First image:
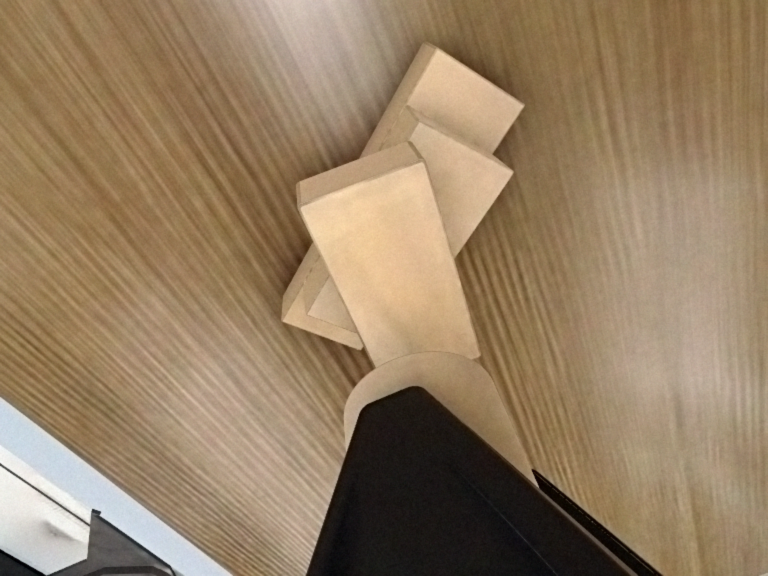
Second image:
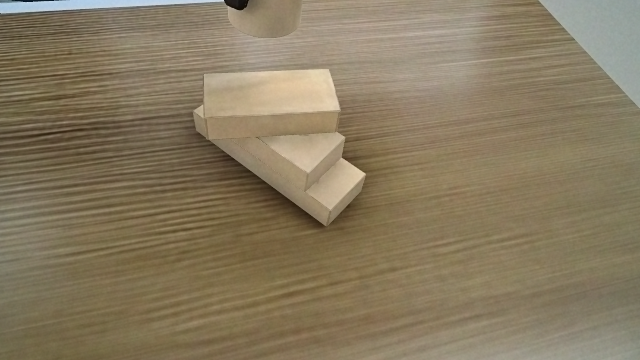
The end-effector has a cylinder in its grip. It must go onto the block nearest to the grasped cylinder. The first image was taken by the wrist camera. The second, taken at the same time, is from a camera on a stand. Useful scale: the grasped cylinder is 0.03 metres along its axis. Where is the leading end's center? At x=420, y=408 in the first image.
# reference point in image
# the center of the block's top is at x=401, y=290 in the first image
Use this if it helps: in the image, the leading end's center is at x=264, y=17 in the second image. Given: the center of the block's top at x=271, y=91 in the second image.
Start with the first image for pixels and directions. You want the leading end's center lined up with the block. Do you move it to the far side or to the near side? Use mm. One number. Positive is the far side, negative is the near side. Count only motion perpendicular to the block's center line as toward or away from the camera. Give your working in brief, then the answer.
The first image: leading end at x=420, y=408, block at x=401, y=290
The second image: leading end at x=264, y=17, block at x=271, y=91
Let g be the gap along the axis, d the offset away from the first image's camera, and s the offset to the right in the first image
s ≈ -4.1 mm
In the first image it looks 22.5 mm out along the axis: 0.57 g + 0.82 d + 0.02 s = 22.5
In the second image it looks 28.9 mm out along the axis: 0.74 g - 0.06 d - 0.67 s = 28.9
Solving: g = 35.6 mm, d = 2.8 mm
Answer: -2.8
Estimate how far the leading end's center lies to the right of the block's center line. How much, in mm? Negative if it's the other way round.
-4.1
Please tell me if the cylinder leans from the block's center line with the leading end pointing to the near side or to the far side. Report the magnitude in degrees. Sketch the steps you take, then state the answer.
If it were straight, the cylinder would be seen about 48° from end-on
It's seen about 48° from end-on
Its rear end leans 48 - 48 = 0°
Answer: 0°
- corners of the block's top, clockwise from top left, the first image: x=296, y=204, x=427, y=156, x=481, y=356, x=381, y=392
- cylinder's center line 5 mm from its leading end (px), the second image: x=265, y=6
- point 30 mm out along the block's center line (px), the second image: x=272, y=35
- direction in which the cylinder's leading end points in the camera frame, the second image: [-0.10, 0.63, 0.77]
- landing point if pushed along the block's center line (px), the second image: x=264, y=85
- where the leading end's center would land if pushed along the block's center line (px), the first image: x=389, y=305
